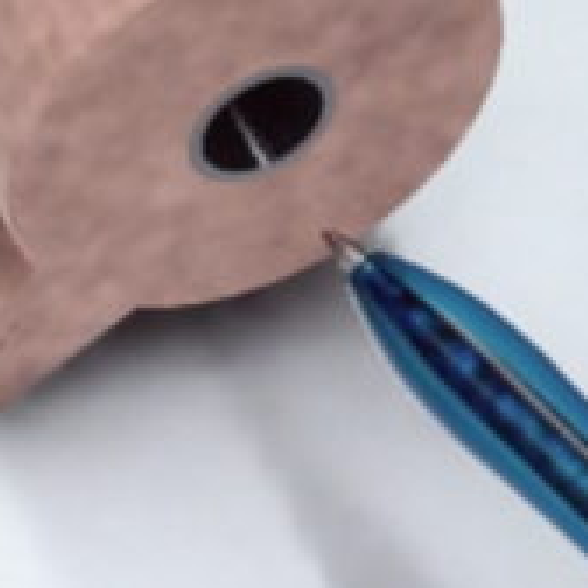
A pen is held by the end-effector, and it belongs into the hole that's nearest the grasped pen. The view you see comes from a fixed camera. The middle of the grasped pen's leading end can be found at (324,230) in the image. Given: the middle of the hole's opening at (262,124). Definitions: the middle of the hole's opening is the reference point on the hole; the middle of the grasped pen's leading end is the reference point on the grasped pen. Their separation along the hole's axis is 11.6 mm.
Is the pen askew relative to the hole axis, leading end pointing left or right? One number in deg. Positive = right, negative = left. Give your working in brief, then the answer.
Leading end at (324,230)
20 mm back along its center line: (486,384)
If it were straight, that would be at (433,417)
The difference has a component of 62.5 px right
At about 13.01 px/mm, that's 62.5 / 13.01 = 4.8 mm
Its rear end leans asin(4.8 / 20) = 14° that way, so its leading end points left
=> -14
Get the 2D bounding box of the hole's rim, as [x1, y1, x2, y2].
[202, 76, 323, 172]
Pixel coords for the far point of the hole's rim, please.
(282,158)
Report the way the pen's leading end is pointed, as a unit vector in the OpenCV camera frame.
[-0.62, -0.62, 0.48]
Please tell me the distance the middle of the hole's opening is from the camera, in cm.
33.1 cm
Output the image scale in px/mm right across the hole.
12.4
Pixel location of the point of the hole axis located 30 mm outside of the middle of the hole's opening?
(423,400)
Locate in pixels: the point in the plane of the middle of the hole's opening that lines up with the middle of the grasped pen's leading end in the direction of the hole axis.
(263,127)
